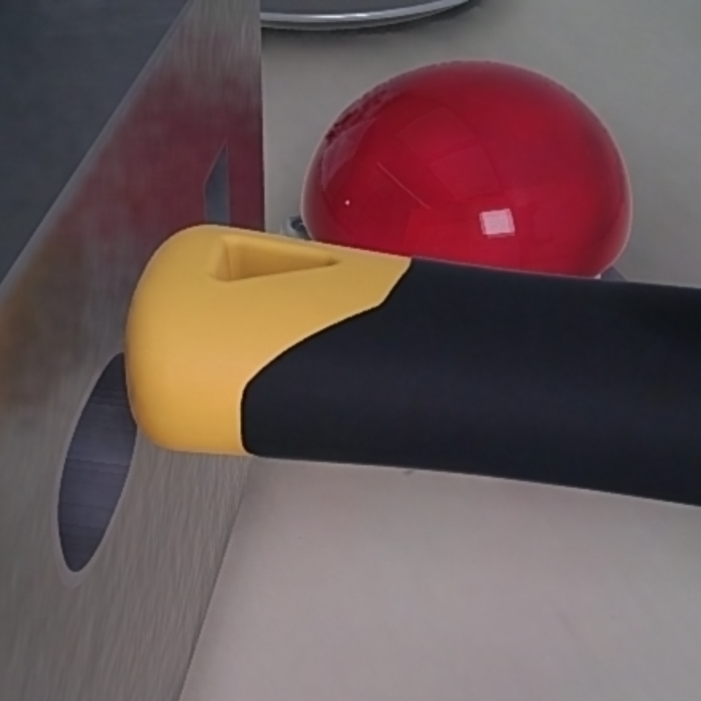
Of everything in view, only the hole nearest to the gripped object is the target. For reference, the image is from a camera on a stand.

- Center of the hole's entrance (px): (101, 458)
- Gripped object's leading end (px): (141, 330)
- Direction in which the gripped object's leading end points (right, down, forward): [-0.98, -0.13, 0.16]
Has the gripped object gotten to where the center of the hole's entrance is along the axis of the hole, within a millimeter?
No
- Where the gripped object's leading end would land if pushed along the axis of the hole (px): (94, 325)
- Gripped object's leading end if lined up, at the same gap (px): (146, 464)
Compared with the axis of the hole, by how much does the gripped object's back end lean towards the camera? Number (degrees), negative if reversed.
-1
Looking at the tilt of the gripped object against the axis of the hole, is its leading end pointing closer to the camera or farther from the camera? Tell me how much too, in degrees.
1 degree closer
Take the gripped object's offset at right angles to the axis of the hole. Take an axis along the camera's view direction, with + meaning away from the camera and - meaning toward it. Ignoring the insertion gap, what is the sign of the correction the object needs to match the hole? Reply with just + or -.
+
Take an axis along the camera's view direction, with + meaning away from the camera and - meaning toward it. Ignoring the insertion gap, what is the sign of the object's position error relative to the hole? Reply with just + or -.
-
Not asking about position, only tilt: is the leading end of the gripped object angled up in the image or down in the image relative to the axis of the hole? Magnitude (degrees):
0 degrees
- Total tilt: 1 degree
